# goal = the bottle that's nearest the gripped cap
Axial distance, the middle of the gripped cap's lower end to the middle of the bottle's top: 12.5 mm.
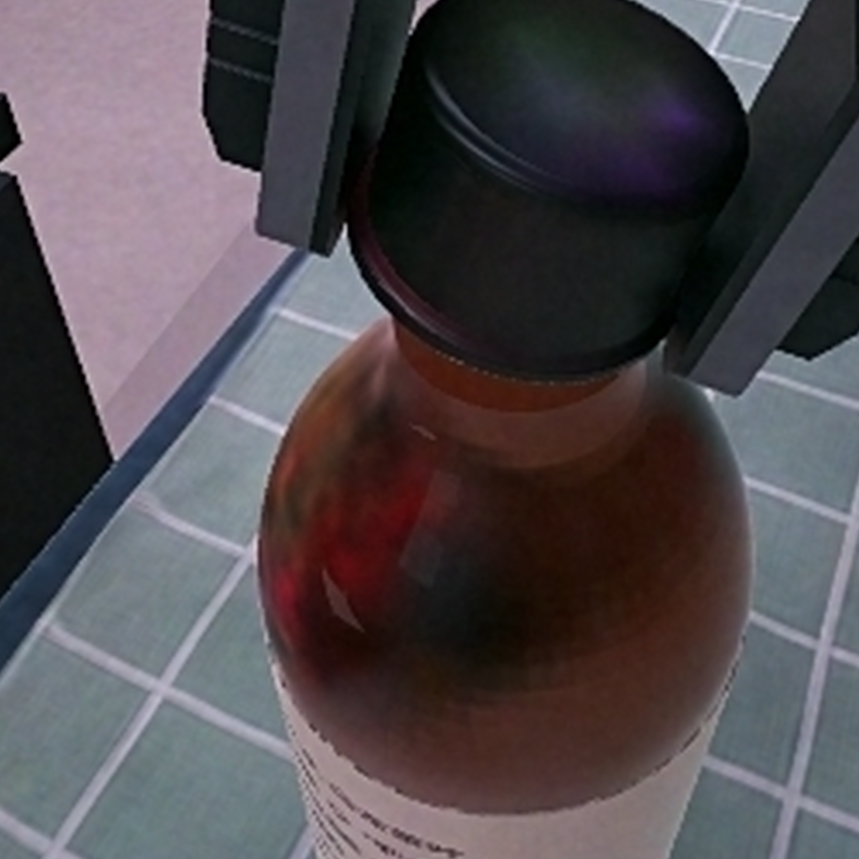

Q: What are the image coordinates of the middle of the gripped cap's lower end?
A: (517, 241)

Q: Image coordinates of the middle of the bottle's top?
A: (517, 313)

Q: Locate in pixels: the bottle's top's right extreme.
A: (643, 320)

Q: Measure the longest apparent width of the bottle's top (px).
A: 250

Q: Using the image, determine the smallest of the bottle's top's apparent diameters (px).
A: 184

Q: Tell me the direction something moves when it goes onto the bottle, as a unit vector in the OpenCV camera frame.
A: [-0.02, 0.72, 0.70]

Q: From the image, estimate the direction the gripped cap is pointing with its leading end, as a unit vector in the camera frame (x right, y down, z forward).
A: [-0.26, 0.65, 0.72]

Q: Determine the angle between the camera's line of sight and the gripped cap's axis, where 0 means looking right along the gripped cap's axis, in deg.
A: 45

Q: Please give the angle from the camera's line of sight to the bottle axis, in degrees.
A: 43

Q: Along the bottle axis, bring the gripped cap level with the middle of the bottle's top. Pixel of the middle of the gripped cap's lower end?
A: (512, 328)

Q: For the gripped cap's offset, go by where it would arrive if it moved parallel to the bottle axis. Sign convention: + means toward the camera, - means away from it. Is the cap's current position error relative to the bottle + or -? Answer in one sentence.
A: The error is +.

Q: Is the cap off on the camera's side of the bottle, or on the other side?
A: the camera's side

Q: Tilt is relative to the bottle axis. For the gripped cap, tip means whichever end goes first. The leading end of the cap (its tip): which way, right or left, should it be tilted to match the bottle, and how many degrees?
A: Right, 14°

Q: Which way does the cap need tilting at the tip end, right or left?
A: Right

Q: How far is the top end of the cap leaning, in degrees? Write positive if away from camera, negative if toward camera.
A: -3°

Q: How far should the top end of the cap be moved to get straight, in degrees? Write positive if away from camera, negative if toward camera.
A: +3°
